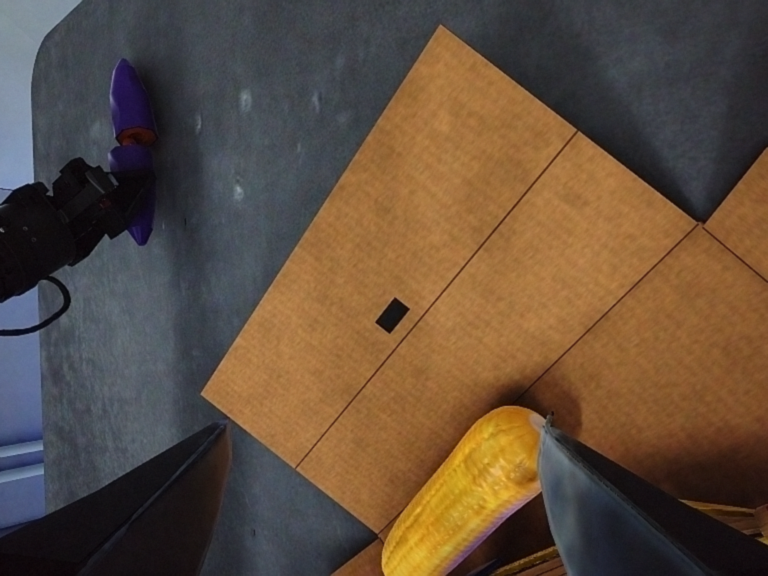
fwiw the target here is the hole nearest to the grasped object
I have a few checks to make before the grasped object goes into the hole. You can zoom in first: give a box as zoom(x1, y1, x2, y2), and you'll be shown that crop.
zoom(50, 110, 150, 210)
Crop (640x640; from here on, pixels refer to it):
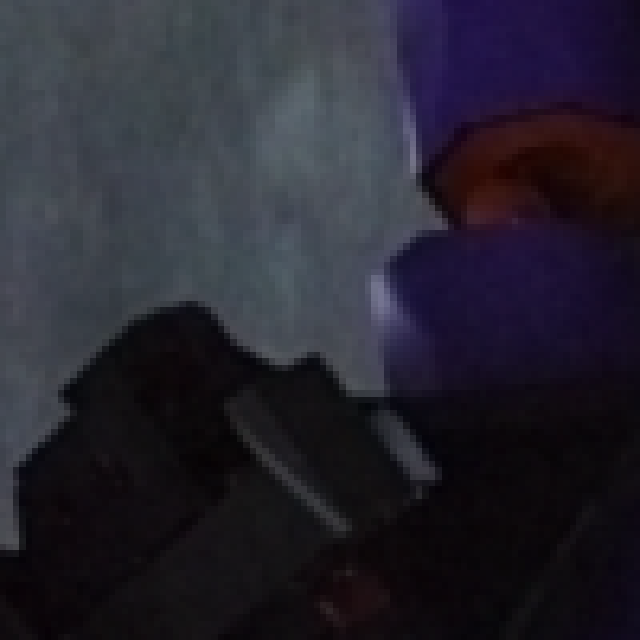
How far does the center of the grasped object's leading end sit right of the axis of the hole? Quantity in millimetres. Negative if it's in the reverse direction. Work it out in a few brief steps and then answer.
Leading end at (504, 182), hole at (557, 179)
Gap along the axis ≈ 0.6 mm
Pushed straight in, it lands at (503, 179)
Its miss has a component of 53.2 px left
Scale that way ≈ 7.79 px/mm
Offset = 53.2 / 7.79 = 6.8 mm
Final answer: -6.8
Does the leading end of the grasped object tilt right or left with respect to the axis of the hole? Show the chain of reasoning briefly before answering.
Leading end at (504, 182)
20 mm back along its center line: (521, 315)
If it were straight, that would be at (528, 308)
The difference has a component of 8.4 px left
At about 7.9 px/mm, that's 8.4 / 7.9 = 1.1 mm
Its back end leans asin(1.1 / 20) = 3° that way, so its leading end points right
Final answer: Right
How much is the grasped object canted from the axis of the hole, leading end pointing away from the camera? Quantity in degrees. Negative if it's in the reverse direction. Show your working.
If it were straight, the grasped object would be seen about 56° from end-on
It's seen about 61° from end-on
Its back end leans 61 - 56 = 5° away from the camera, so its leading end points toward the camera
Final answer: -5
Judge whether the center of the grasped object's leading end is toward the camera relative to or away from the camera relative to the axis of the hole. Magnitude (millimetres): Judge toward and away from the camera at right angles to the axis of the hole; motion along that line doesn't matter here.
1.2 mm toward
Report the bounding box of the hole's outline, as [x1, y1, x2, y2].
[493, 144, 621, 213]
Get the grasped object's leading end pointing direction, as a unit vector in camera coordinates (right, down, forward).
[-0.20, -0.95, 0.21]
